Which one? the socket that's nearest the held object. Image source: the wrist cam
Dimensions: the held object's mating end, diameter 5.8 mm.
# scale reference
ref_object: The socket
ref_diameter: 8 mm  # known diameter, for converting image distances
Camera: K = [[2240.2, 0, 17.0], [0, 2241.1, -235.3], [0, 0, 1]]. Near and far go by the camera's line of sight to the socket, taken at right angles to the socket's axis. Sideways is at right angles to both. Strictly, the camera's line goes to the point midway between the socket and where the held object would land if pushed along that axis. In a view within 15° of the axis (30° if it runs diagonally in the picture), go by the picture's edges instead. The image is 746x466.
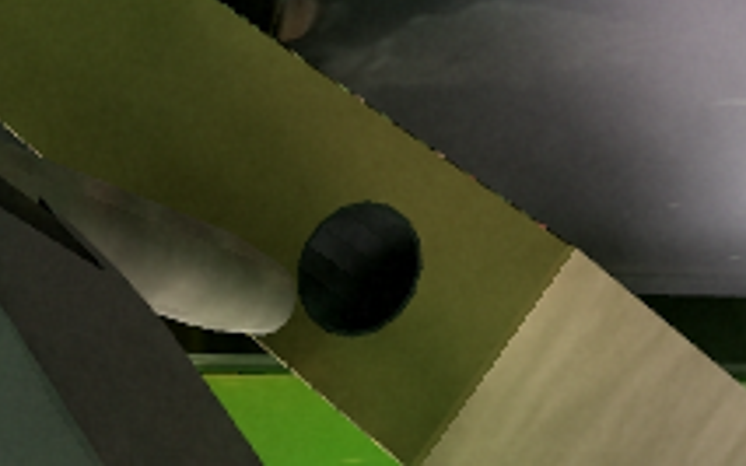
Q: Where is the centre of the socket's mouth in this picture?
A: [358, 268]
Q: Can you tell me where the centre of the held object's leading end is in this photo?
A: [279, 302]
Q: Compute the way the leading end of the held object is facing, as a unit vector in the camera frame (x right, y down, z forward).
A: [0.57, 0.35, 0.75]
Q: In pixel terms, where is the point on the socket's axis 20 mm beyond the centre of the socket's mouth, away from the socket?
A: [193, 152]
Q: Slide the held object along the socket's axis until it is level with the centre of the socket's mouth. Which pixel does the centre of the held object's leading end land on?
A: [324, 331]
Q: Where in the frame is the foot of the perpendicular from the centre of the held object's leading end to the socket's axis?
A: [314, 237]
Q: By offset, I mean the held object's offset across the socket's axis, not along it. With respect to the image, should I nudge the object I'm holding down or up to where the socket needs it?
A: up
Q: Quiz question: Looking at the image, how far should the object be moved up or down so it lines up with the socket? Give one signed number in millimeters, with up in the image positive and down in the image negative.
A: +4.4 mm
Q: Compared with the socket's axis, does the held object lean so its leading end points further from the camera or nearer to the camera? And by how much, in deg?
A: further, 6.0°
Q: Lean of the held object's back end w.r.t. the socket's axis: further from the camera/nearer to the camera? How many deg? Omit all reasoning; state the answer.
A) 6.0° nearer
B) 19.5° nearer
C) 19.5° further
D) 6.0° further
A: A
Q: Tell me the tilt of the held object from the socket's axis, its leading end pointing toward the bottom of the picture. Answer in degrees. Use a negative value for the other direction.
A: -6.7
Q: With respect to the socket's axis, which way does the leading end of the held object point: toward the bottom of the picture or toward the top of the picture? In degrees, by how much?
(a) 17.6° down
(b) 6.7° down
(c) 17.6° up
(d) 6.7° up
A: d
